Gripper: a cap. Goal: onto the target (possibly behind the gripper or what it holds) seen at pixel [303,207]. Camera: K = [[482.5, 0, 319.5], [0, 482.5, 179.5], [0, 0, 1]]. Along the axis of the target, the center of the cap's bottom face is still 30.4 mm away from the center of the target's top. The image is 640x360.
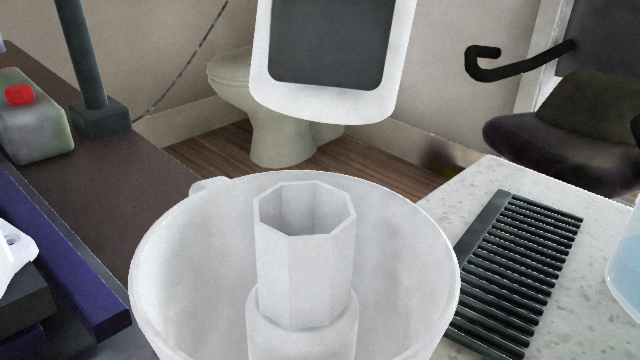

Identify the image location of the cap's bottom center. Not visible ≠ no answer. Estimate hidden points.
[320, 103]

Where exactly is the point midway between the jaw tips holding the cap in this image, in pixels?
[317, 68]

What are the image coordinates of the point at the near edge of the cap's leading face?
[322, 125]

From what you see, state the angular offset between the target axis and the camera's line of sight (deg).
55

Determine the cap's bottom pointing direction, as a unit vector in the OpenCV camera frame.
[-0.15, 0.90, 0.40]

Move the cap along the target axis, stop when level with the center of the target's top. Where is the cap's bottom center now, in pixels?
[317, 208]

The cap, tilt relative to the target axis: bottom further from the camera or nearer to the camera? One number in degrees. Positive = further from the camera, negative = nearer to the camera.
-8

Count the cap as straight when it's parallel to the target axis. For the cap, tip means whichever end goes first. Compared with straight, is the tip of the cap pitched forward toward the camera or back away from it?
The tip is pitched forward toward the camera.

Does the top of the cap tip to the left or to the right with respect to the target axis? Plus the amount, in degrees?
7° right

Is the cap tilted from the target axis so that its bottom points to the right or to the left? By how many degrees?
7° left

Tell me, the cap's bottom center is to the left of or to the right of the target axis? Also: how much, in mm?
4 mm right

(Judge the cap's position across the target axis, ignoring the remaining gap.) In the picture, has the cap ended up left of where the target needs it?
No
